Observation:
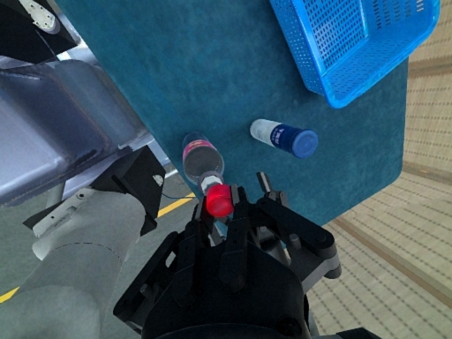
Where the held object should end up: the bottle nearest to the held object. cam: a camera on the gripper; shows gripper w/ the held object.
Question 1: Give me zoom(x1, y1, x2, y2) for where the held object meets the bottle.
zoom(170, 150, 270, 250)
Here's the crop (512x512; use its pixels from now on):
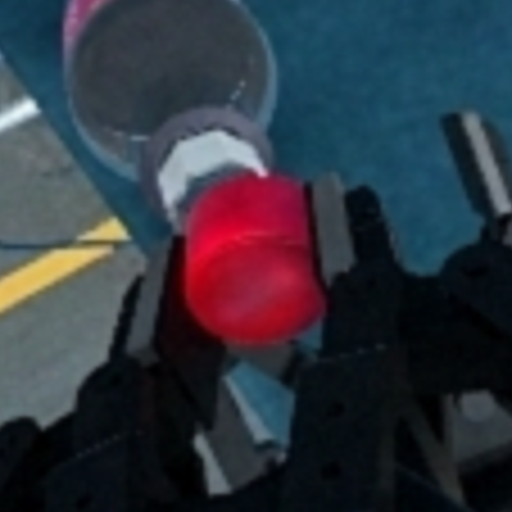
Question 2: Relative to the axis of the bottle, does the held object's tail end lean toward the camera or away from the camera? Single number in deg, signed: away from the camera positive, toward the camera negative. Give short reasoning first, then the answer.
Leading end at [257, 230]
10 mm back along its center line: [259, 262]
If it were straight, that would be at [268, 255]
The difference has a component of 3.2 px away from the camera
At about 4.07 px/mm, that's 3.2 / 4.07 = 0.8 mm
Its tail end leans asin(0.8 / 10) = 5° that way, so its leading end points toward the camera
Answer: 5
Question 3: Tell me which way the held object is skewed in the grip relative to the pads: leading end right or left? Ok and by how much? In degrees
1° right
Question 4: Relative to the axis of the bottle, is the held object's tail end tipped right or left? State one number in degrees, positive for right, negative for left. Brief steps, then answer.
Leading end at [257, 230]
10 mm back along its center line: [259, 262]
If it were straight, that would be at [268, 255]
The difference has a component of 11.0 px left
At about 4.94 px/mm, that's 11.0 / 4.94 = 2.2 mm
Its tail end leans asin(2.2 / 10) = 13° that way, so its leading end points right
Answer: -13
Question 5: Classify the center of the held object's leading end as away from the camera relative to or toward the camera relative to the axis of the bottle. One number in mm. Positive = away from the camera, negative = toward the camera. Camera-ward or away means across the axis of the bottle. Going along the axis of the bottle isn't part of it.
4.2
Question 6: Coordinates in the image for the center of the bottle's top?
[223, 210]
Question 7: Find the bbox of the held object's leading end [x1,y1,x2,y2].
[187, 174, 326, 282]
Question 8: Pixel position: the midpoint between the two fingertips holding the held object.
[262, 259]
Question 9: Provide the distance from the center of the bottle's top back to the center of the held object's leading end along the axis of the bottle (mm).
6.3
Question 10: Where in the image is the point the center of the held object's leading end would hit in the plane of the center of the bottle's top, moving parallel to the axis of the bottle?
[250, 216]
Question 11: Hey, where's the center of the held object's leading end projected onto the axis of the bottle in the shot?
[229, 225]
